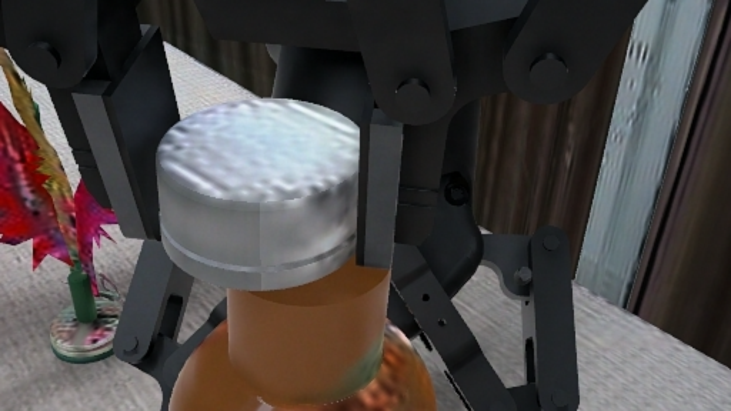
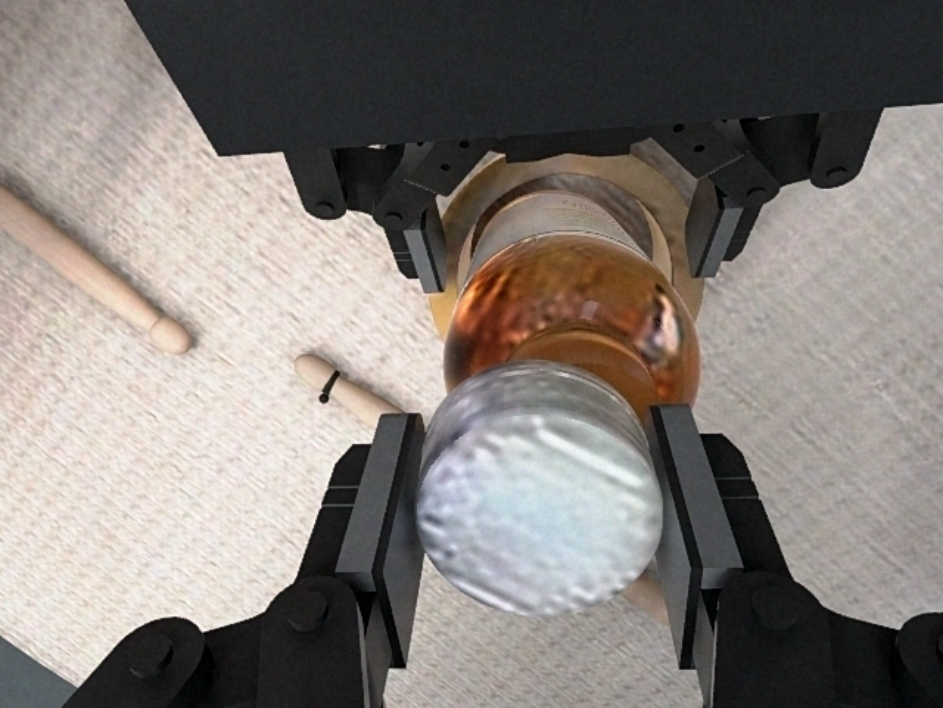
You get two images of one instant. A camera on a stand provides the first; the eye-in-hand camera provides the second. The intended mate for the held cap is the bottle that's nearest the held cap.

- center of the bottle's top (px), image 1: (309, 253)
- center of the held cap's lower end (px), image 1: (265, 224)
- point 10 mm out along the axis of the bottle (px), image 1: (309, 211)
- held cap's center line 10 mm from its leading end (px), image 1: (263, 182)
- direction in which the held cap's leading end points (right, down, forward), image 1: [-0.04, 0.82, 0.57]
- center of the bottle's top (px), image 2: (583, 448)
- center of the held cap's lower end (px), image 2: (534, 461)
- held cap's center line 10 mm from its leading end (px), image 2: (534, 492)
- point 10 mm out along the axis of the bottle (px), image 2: (585, 473)
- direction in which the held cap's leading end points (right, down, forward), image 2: [0.08, -0.39, 0.92]
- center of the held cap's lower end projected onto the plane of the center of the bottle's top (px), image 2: (534, 446)
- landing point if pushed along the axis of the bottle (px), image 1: (266, 247)
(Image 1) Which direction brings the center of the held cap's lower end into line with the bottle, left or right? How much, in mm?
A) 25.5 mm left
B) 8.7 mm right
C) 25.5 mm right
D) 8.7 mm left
B
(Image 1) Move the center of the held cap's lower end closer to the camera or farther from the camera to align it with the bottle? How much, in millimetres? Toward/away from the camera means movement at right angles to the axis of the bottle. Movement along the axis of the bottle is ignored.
2.6 mm closer
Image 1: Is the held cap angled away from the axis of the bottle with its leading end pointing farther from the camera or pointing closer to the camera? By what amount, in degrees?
4° farther
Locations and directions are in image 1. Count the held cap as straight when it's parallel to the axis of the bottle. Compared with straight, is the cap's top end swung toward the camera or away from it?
The top end is swung toward the camera.
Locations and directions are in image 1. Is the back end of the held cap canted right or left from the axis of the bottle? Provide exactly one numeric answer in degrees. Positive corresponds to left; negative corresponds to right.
0
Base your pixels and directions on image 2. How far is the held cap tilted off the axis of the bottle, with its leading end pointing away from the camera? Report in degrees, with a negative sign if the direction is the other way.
-4
